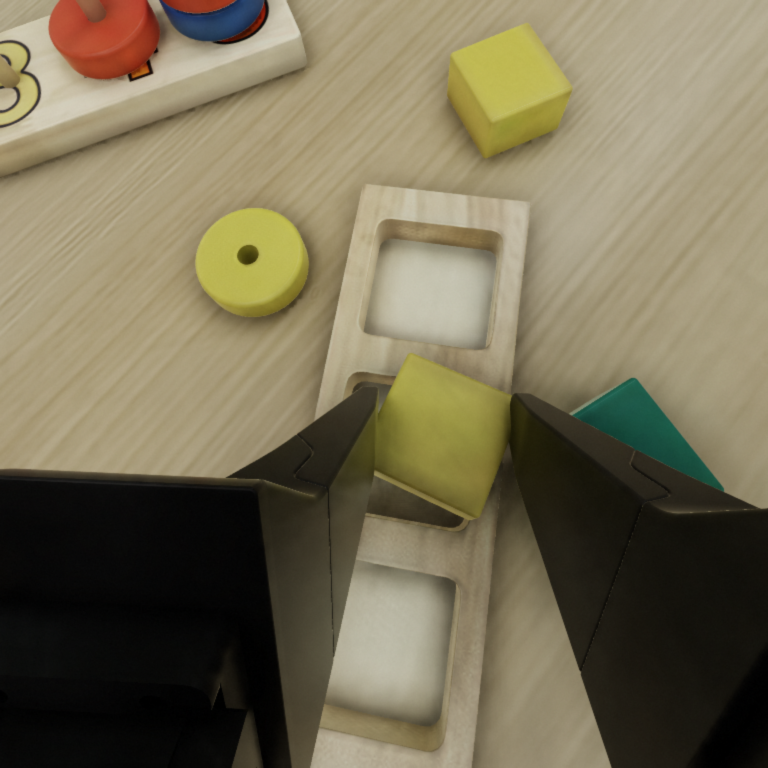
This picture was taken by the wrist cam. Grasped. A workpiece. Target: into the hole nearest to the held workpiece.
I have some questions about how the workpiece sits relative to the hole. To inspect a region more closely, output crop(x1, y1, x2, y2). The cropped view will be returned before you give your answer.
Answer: crop(280, 300, 620, 640)
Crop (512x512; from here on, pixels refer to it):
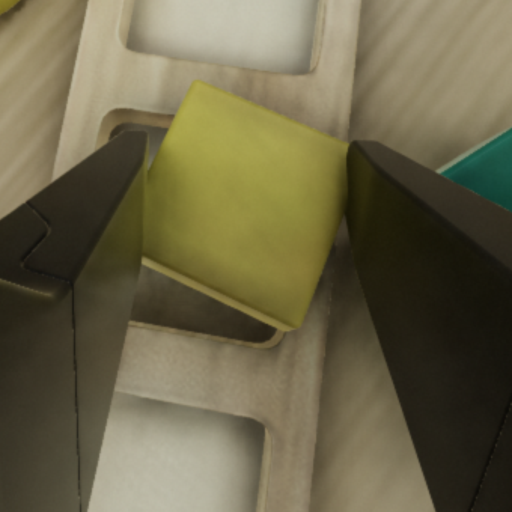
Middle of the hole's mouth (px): [189, 222]
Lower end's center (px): [236, 209]
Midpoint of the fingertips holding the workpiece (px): [238, 165]
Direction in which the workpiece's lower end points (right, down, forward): [0.00, 0.34, 0.94]
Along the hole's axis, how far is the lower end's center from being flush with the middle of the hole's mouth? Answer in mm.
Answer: Hard to tell from nearly end-on: probably 0 to 9 mm. A look from the side would settle it.
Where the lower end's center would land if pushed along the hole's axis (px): [235, 212]
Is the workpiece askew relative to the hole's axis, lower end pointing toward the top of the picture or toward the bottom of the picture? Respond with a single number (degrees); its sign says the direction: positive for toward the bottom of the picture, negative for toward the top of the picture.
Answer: 6
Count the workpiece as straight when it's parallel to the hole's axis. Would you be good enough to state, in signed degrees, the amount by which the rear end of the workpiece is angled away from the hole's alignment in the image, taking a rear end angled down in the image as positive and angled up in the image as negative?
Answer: -6°
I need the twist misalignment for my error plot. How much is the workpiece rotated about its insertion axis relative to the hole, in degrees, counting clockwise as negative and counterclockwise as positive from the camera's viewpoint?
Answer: -15°
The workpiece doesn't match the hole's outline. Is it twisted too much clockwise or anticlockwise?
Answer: clockwise
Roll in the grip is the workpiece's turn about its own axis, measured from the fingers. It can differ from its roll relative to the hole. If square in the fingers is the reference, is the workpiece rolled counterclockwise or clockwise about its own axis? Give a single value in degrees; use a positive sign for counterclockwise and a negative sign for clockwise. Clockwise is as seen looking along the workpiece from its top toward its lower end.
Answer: -23
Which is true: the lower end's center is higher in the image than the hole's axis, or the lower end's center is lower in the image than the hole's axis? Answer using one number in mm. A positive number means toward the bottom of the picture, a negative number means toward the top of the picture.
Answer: -2
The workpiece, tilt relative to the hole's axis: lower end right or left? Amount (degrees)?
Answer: 3° left
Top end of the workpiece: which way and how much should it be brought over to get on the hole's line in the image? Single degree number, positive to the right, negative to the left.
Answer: -3°
